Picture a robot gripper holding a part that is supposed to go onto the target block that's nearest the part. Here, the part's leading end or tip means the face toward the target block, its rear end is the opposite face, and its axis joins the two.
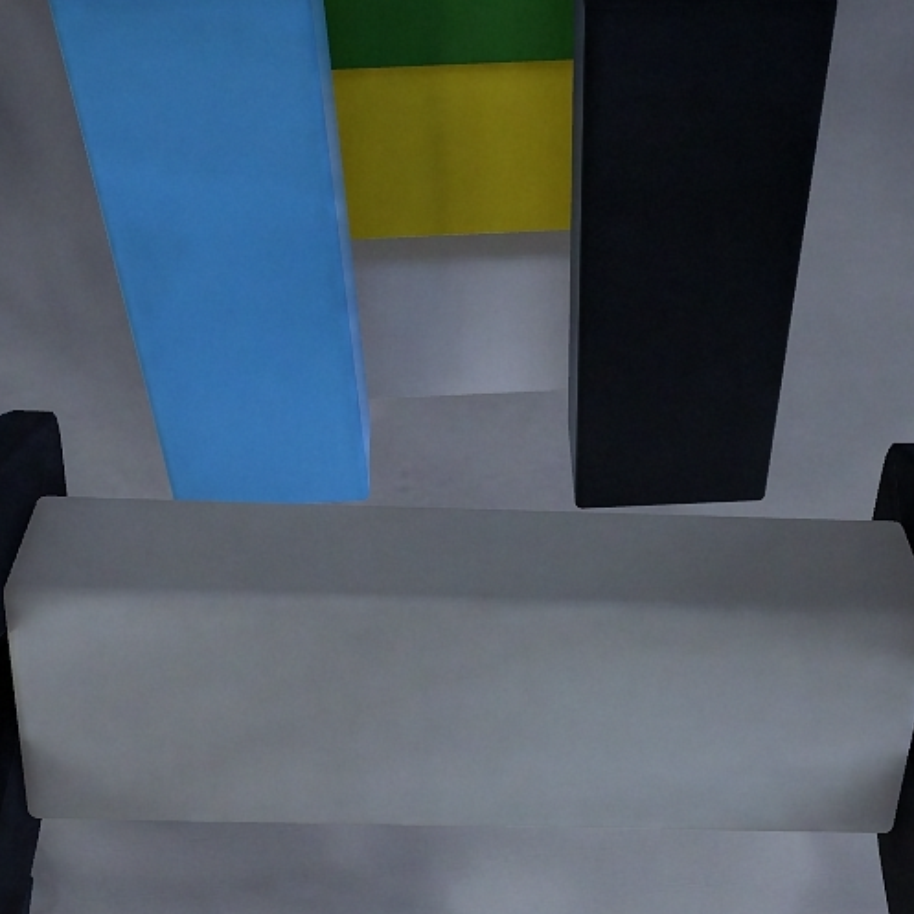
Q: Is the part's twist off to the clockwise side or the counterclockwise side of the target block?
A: clockwise

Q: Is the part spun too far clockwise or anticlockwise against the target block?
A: clockwise

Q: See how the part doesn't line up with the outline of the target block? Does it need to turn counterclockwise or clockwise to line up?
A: counterclockwise

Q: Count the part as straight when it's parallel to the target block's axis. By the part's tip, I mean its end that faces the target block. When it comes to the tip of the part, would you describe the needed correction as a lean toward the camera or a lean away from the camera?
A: Toward

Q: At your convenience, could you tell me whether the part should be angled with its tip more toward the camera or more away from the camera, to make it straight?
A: Toward
